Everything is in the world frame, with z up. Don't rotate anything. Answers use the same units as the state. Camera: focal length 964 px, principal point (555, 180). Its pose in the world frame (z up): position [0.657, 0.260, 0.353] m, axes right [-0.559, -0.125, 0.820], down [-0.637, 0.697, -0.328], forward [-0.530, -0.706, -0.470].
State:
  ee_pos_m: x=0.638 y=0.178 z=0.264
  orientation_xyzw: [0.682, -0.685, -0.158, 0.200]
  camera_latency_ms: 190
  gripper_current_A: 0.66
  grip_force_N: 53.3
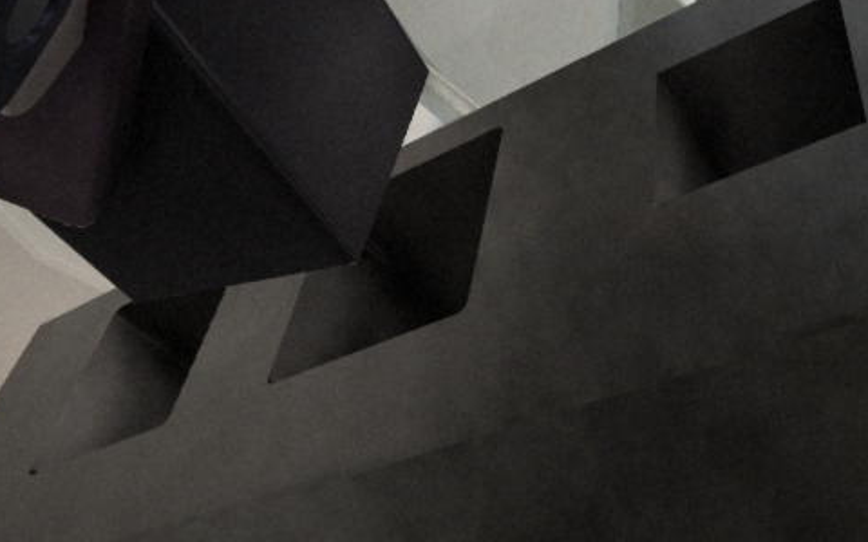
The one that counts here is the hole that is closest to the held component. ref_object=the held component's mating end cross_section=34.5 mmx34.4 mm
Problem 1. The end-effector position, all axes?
x=0.638 y=0.178 z=0.264
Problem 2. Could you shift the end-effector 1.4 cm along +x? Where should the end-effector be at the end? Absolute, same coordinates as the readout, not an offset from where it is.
x=0.652 y=0.178 z=0.264
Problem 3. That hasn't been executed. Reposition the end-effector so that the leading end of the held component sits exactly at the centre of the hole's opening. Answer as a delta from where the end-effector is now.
x=-0.023 y=-0.010 z=-0.007
